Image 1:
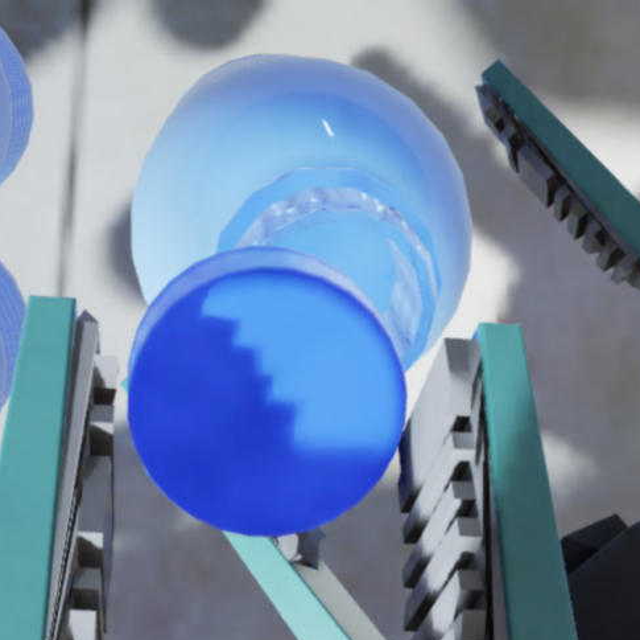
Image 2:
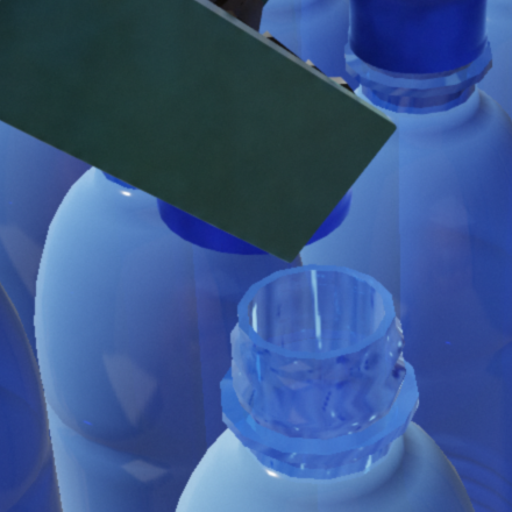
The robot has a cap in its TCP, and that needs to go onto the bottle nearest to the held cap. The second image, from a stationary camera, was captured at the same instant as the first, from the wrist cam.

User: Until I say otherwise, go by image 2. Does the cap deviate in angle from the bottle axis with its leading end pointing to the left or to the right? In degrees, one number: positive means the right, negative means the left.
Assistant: -1
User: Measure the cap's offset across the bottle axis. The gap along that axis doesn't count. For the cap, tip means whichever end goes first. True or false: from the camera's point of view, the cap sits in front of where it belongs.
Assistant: False
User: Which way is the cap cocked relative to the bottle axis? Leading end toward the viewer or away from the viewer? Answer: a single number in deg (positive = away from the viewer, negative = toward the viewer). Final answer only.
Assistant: 1
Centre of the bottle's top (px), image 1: (337, 307)
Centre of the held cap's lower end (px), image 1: (262, 377)
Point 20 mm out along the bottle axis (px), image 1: (355, 344)
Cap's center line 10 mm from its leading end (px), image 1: (268, 400)
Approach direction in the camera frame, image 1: [-0.13, -0.26, 0.96]
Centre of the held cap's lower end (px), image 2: (254, 198)
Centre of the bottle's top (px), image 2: (316, 309)
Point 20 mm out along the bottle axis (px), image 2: (312, 200)
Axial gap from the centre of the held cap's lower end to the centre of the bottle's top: 0.0165 m
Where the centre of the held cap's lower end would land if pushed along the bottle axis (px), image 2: (260, 287)
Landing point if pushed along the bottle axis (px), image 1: (257, 342)
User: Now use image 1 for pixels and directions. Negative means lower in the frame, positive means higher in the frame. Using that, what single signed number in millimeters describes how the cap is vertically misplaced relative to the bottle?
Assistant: -4.2 mm
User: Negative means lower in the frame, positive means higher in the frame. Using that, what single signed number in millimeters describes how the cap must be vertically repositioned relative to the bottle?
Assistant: +4.2 mm
